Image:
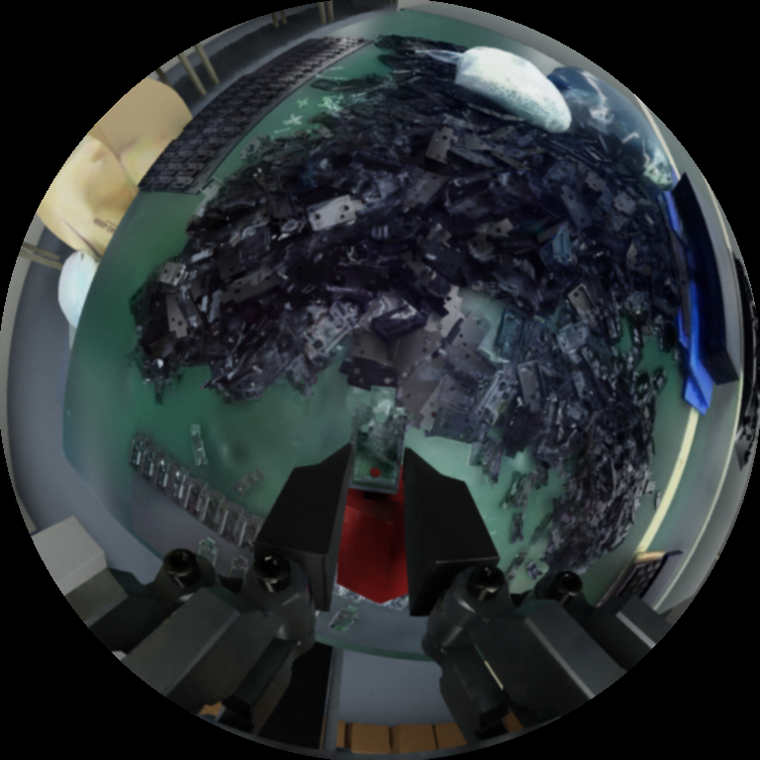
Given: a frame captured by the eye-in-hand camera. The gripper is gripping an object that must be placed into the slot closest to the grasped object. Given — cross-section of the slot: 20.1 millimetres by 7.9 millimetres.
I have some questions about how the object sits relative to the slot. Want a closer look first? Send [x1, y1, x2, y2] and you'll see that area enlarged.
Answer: [300, 340, 470, 510]
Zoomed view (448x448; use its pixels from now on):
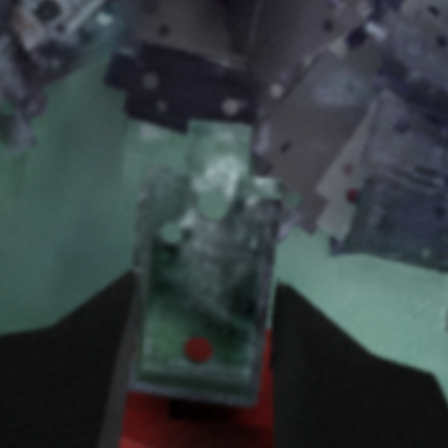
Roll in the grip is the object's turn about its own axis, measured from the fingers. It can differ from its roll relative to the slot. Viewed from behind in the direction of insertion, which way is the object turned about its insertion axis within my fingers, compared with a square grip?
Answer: Clockwise
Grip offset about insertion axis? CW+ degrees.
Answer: +8°
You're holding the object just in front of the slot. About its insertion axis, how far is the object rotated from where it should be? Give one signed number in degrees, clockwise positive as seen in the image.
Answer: +9°
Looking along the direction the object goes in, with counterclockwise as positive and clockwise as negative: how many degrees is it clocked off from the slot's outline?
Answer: -9°
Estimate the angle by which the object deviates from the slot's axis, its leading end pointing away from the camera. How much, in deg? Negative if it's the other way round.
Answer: 0
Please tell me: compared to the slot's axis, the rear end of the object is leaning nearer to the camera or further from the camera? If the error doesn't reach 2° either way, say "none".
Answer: none
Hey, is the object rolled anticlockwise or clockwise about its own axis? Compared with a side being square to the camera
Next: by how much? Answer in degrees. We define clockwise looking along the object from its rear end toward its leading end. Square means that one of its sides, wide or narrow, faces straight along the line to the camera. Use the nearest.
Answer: clockwise, 6°
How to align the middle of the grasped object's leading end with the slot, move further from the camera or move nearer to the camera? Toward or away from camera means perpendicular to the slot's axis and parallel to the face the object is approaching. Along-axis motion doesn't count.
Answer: further
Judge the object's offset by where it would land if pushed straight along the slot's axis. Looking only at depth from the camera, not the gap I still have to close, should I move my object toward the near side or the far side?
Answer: Toward the far side.
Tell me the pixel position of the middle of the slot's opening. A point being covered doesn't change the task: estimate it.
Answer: (236, 412)
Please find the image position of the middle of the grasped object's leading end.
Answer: (192, 390)
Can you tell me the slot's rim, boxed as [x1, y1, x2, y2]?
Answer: [167, 396, 306, 428]
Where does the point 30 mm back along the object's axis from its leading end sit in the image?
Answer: (213, 182)
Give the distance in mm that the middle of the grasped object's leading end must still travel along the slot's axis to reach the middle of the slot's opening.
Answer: 4.7 mm
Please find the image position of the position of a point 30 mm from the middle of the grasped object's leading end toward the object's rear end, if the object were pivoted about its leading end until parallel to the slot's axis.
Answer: (215, 182)
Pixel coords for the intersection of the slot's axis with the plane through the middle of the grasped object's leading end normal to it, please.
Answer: (239, 384)
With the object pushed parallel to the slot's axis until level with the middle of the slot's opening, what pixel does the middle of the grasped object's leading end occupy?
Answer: (189, 419)
